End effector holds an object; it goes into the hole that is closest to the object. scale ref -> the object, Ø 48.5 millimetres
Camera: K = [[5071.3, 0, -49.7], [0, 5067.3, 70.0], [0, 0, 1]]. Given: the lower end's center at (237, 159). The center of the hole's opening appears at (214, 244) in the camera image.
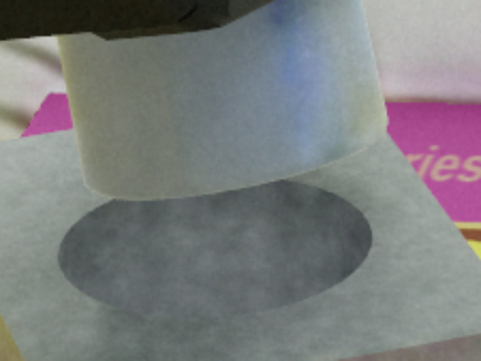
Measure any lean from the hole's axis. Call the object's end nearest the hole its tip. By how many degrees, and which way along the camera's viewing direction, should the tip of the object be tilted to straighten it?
14° away from the camera

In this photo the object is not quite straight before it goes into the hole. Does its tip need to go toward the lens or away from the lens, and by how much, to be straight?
Away from the lens, 14°

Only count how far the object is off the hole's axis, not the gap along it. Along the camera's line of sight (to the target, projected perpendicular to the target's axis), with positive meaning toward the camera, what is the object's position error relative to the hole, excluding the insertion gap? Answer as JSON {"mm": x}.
{"mm": -5.9}

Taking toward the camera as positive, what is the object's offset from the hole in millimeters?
-5.9 mm

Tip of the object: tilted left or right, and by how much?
Right by 7°

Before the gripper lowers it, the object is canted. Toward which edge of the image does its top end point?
Left

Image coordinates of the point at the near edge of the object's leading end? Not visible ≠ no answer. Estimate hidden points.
(235, 192)

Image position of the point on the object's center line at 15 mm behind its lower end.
(218, 67)

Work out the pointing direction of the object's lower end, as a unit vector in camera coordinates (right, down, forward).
[0.20, 0.96, 0.17]

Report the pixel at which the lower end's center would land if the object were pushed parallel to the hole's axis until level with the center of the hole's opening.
(242, 226)

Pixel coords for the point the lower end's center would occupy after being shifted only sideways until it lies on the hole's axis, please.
(209, 177)

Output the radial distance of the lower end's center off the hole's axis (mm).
7.4
